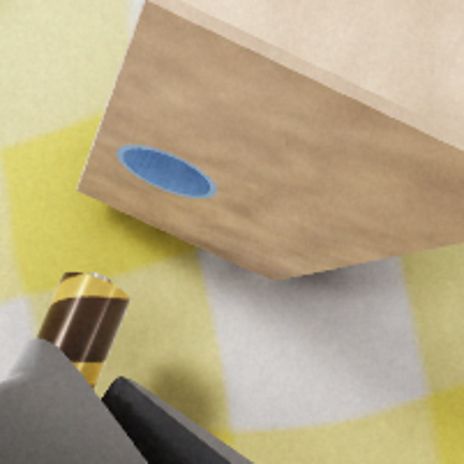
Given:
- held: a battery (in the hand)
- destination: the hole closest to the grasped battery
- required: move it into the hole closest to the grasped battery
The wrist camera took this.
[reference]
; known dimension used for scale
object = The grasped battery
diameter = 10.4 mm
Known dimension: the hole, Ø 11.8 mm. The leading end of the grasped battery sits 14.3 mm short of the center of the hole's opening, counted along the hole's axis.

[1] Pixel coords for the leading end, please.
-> [100, 278]
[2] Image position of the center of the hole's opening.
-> [165, 173]
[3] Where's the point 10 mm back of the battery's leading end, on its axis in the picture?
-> [73, 342]
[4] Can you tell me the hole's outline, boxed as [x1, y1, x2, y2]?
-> [122, 148, 210, 195]
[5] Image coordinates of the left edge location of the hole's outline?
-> [122, 154]
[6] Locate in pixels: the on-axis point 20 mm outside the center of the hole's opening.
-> [98, 317]
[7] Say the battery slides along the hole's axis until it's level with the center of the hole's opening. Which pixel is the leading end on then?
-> [143, 184]
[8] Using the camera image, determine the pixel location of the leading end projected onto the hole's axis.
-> [117, 277]
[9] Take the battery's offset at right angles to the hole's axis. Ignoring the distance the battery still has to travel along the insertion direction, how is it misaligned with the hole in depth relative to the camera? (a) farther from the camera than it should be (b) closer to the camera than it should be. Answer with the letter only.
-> a
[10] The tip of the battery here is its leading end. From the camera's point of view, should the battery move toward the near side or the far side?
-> Toward the near side.
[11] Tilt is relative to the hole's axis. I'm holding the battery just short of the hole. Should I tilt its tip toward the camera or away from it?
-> Toward the camera.
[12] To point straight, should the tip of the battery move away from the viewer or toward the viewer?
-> toward
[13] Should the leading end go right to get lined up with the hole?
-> Yes
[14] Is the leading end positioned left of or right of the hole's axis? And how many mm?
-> 2.0 mm left
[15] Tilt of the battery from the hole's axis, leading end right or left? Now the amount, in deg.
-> 2 deg left
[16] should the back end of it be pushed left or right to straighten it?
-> left
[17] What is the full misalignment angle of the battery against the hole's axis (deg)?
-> 10
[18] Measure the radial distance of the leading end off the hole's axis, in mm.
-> 8.3
